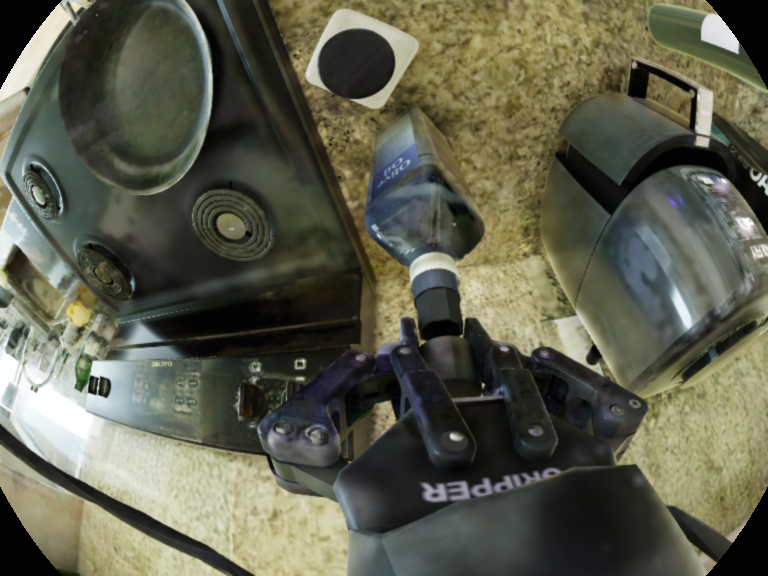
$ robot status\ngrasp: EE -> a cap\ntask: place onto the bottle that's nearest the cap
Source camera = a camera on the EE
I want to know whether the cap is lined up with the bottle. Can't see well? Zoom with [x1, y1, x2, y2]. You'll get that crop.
[390, 310, 540, 460]
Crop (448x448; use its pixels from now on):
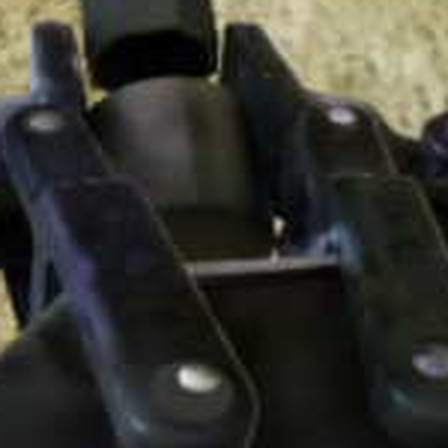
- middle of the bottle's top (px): [153, 65]
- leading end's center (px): [162, 138]
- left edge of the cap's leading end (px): [71, 151]
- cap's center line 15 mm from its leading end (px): [171, 208]
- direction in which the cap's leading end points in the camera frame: [0.03, -0.61, 0.79]

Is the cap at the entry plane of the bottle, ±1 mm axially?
no
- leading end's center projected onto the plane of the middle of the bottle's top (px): [152, 58]

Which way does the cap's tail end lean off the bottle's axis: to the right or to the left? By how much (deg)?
1° right

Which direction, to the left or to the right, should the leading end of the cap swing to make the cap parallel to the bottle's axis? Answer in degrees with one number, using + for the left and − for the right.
-1

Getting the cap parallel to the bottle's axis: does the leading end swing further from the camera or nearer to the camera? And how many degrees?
11° nearer

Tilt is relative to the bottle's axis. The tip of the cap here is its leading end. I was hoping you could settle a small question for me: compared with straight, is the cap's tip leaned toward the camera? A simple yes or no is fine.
No

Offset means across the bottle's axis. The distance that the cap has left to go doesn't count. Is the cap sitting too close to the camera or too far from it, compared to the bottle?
Too close

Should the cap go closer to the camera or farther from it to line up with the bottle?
Farther
